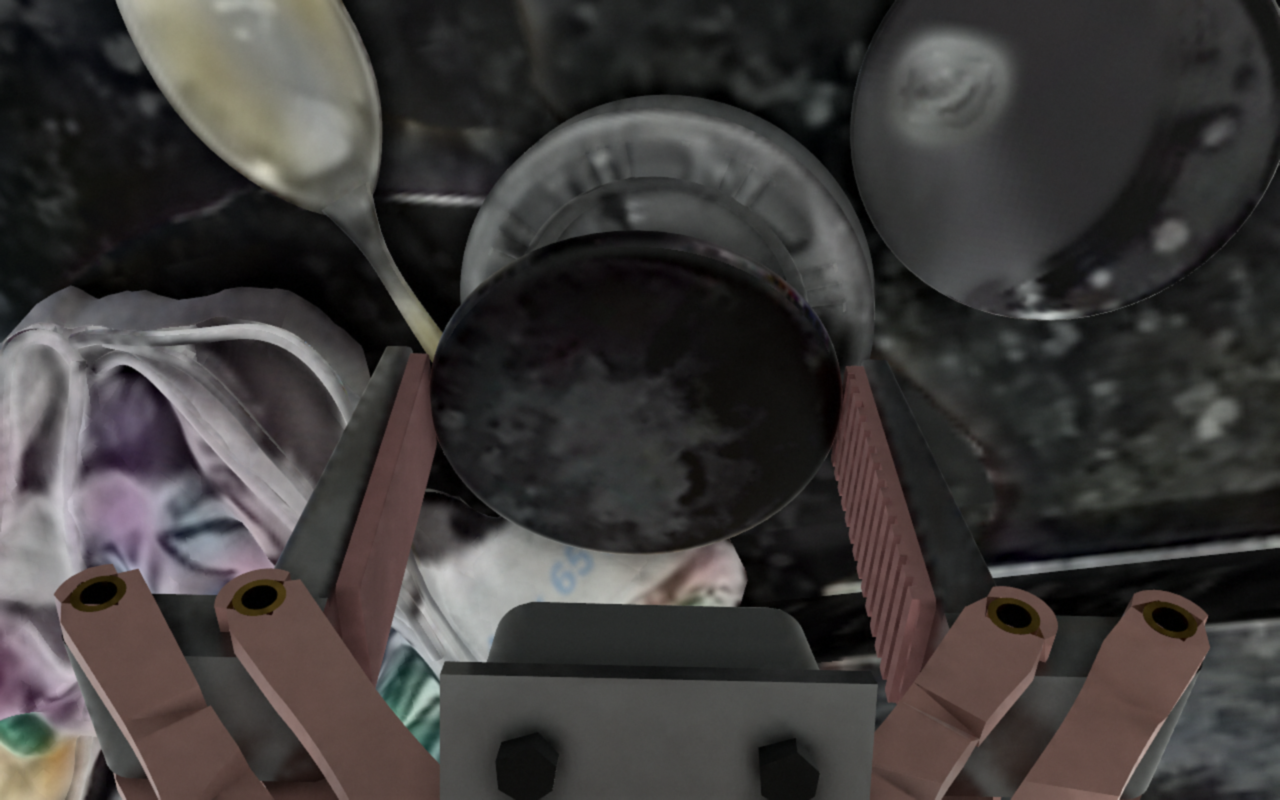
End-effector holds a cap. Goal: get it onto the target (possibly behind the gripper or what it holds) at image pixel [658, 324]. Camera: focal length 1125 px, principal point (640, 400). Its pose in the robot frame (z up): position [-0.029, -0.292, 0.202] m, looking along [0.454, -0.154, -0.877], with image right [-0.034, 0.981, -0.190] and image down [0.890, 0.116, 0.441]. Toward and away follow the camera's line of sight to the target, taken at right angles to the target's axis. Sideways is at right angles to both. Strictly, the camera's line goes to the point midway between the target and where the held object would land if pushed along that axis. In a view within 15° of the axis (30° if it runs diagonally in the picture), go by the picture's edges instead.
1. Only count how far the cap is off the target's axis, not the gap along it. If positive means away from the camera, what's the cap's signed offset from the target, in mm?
+7 mm
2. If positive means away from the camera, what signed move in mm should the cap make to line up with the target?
-7 mm
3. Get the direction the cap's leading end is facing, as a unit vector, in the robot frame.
[-0.23, -0.19, -0.95]
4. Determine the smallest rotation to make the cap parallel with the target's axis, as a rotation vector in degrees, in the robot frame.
[11, -13, 0]
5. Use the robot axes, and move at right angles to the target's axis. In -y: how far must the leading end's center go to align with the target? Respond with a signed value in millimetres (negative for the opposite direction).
0
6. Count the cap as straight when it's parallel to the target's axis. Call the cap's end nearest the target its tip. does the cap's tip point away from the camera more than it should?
no
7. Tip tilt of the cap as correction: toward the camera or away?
As correction, the tip should be tilted 9° away from the camera.
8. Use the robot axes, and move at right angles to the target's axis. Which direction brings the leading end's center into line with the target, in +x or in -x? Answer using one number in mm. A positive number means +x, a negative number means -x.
-7
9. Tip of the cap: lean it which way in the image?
Right
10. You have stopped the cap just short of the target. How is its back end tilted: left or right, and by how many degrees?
Right, 15°
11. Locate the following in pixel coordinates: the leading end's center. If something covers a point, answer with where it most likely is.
(635, 402)
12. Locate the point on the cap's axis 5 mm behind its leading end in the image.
(635, 422)
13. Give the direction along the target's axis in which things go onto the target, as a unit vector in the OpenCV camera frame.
[0.19, -0.44, 0.88]
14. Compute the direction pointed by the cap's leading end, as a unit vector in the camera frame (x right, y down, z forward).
[0.01, -0.65, 0.76]
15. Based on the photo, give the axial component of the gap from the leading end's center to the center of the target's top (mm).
18
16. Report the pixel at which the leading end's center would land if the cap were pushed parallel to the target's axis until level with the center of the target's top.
(654, 359)
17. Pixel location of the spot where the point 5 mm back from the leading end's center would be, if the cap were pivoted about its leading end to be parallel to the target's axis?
(630, 415)
